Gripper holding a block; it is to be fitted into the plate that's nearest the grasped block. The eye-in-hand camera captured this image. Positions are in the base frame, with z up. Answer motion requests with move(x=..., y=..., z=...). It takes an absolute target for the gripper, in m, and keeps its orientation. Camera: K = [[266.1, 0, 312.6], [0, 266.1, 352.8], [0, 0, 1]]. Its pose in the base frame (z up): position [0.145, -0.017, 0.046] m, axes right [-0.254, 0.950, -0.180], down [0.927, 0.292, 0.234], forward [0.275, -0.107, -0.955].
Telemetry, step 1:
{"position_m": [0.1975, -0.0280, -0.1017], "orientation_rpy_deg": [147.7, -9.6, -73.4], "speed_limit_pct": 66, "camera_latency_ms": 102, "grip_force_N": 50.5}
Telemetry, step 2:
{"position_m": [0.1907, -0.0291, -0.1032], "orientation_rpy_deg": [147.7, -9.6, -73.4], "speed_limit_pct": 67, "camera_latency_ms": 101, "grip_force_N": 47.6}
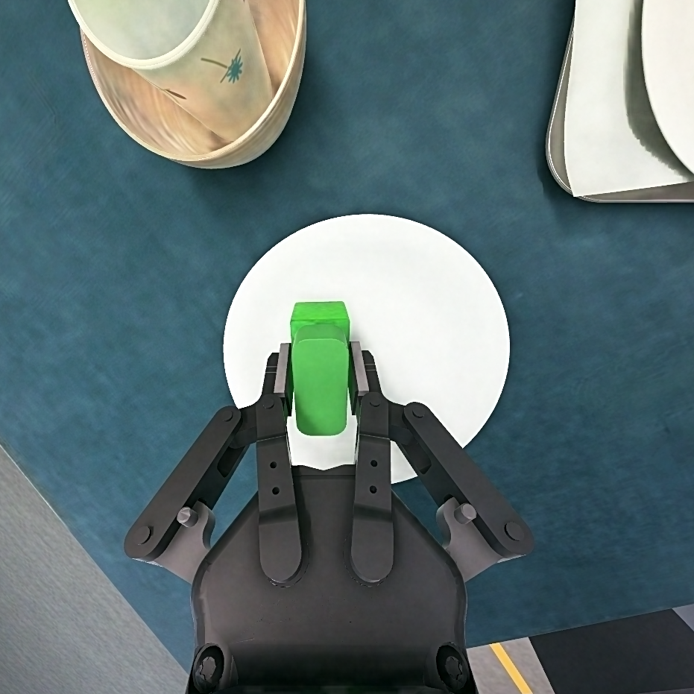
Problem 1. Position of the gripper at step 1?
[0.1975, -0.0280, -0.1017]

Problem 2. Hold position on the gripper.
move(x=0.1907, y=-0.0291, z=-0.1032)

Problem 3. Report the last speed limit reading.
67%

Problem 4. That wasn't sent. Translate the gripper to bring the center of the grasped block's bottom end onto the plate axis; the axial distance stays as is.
move(x=0.2016, y=-0.0018, z=-0.1032)
